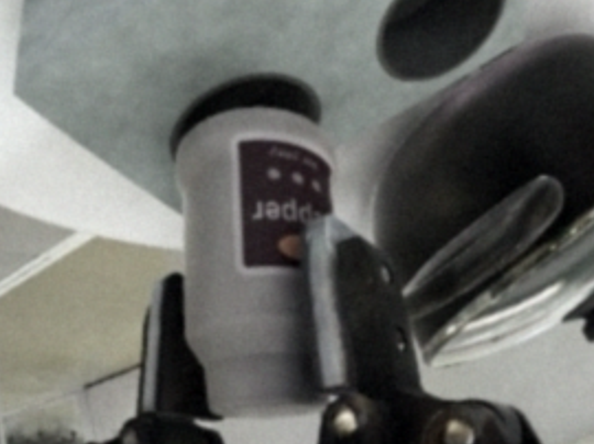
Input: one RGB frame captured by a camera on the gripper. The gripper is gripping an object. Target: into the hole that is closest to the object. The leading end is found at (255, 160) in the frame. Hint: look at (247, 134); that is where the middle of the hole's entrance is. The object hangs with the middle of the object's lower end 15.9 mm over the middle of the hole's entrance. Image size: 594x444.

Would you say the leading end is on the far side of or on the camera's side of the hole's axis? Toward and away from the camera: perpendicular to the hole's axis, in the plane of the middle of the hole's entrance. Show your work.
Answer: Leading end at (255, 160), hole at (247, 134)
Gap along the axis ≈ 15.9 mm
Pushed straight in, it lands at (240, 120)
Its miss has a component of 15.2 px towards the camera
Scale that way ≈ 2.02 px/mm
Offset = 15.2 / 2.02 = 7.5 mm
Answer: camera's side
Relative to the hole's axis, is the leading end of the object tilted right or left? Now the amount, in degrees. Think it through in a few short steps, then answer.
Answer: Leading end at (255, 160)
50 mm back along its center line: (261, 329)
If it were straight, that would be at (319, 318)
The difference has a component of 56.6 px left
At about 4.25 px/mm, that's 56.6 / 4.25 = 13.3 mm
Its rear end leans asin(13.3 / 50) = 15° that way, so its leading end points right
Answer: right, 15°
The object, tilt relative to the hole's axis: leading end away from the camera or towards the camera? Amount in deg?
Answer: away, 4°
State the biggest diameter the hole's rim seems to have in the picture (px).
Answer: 145 px
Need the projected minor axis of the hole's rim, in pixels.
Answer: 92 px
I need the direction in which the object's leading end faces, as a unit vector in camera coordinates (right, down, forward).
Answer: [-0.04, -0.75, 0.66]
